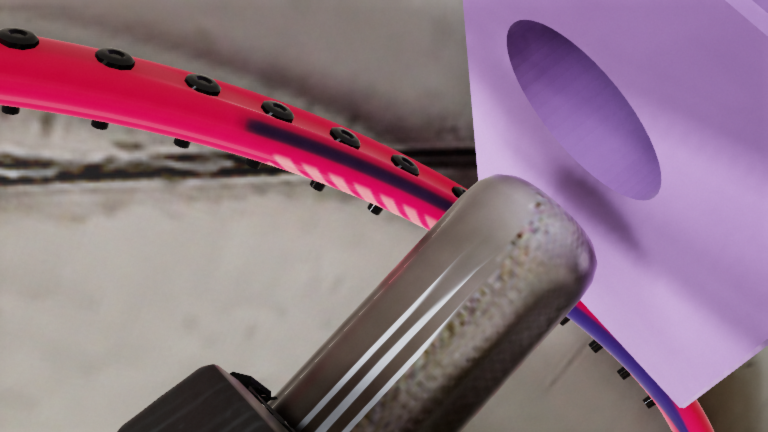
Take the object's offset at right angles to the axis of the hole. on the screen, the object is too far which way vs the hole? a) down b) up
a
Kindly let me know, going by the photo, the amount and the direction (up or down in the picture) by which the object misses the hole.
Down, 4.9 mm
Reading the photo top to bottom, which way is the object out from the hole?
Toward the bottom
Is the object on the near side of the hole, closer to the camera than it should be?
No
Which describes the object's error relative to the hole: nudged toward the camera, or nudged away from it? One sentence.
It's nudged away from the camera.
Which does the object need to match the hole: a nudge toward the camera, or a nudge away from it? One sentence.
It needs a nudge toward the camera.
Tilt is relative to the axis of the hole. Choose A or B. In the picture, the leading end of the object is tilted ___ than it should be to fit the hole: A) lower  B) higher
B
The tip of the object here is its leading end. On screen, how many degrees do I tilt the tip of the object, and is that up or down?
8°, down
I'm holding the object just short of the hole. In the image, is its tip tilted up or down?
Up
